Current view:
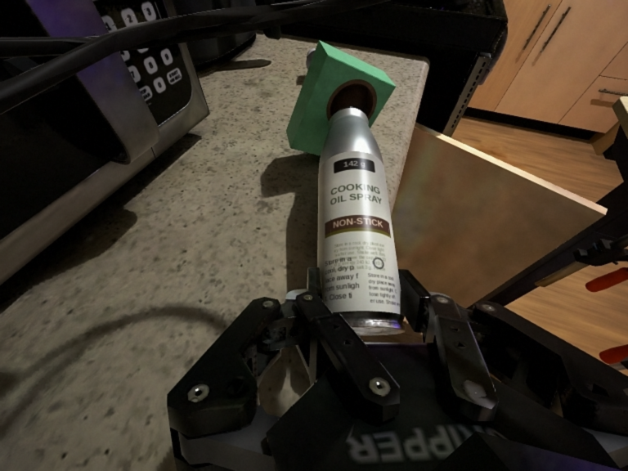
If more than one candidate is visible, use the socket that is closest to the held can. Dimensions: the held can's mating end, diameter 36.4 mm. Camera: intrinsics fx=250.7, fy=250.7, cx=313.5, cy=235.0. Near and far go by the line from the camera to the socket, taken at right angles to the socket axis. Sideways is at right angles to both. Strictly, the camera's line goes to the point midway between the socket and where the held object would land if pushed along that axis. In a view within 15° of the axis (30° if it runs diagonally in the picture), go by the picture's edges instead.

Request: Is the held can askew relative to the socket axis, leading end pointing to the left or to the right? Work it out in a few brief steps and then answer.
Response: Leading end at [347, 117]
50 mm back along its center line: [350, 159]
If it were straight, that would be at [364, 150]
The difference has a component of 16.8 px to the left
At about 1.27 px/mm, that's 16.8 / 1.27 = 13.2 mm
Its back end leans asin(13.2 / 50) = 15° that way, so its leading end points to the right
Answer: Right
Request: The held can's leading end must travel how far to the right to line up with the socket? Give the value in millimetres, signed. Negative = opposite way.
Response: +7.4
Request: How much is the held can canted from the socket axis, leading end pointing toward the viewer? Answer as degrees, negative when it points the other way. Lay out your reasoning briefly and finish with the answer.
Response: Leading end at [347, 117]
50 mm back along its center line: [350, 159]
If it were straight, that would be at [364, 150]
The difference has a component of 1.0 px away from the viewer
At about 0.91 px/mm, that's 1.0 / 0.91 = 1.1 mm
Its back end leans asin(1.1 / 50) = 1° that way, so its leading end points toward the viewer
Answer: +1
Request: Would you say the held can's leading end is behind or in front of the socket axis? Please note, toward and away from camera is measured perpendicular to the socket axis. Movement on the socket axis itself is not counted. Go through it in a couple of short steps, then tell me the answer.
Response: Leading end at [347, 117], socket at [351, 107]
Gap along the axis ≈ 4.2 mm
Pushed straight in, it lands at [346, 115]
Its miss has a component of 3.5 px away from the viewer
Scale that way ≈ 0.95 px/mm
Offset = 3.5 / 0.95 = 3.7 mm
Answer: Behind
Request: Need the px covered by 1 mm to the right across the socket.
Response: 1.2
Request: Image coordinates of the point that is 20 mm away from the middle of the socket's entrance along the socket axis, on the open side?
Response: [358, 119]
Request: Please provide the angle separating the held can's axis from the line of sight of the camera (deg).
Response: 39 degrees
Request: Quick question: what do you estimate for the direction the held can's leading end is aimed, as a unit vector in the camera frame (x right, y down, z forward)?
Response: [0.02, -0.90, 0.44]
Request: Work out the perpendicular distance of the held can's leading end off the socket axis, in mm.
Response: 8.3 mm
